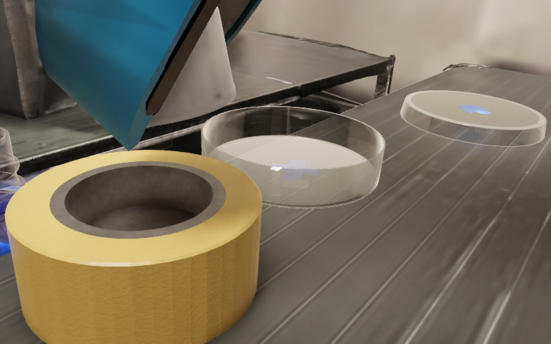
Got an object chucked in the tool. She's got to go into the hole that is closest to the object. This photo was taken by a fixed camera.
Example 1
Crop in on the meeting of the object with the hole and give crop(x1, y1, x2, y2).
crop(0, 0, 340, 340)
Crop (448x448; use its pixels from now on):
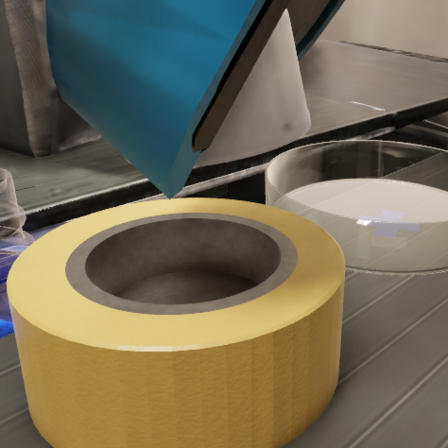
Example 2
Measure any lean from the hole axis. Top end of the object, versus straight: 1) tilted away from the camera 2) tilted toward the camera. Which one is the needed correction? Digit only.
2
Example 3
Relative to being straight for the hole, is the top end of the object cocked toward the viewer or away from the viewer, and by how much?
Away from the viewer, 3°
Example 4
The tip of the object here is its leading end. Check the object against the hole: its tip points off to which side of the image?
Right
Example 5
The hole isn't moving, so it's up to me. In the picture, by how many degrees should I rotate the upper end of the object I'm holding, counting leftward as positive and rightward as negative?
-10°
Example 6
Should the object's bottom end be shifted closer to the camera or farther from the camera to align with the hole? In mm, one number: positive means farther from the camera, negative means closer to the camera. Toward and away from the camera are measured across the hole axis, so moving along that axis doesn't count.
-4.5
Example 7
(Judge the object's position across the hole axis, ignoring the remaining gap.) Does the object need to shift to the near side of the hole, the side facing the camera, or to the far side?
near
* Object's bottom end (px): (220, 138)
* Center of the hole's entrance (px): (186, 255)
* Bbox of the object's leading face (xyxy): [126, 114, 310, 169]
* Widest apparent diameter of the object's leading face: 188 px
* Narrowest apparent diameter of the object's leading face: 44 px
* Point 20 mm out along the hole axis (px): (182, 172)
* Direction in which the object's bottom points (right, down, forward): [0.13, 0.91, 0.40]
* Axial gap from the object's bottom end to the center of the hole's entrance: 26.1 mm
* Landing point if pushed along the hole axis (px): (223, 245)
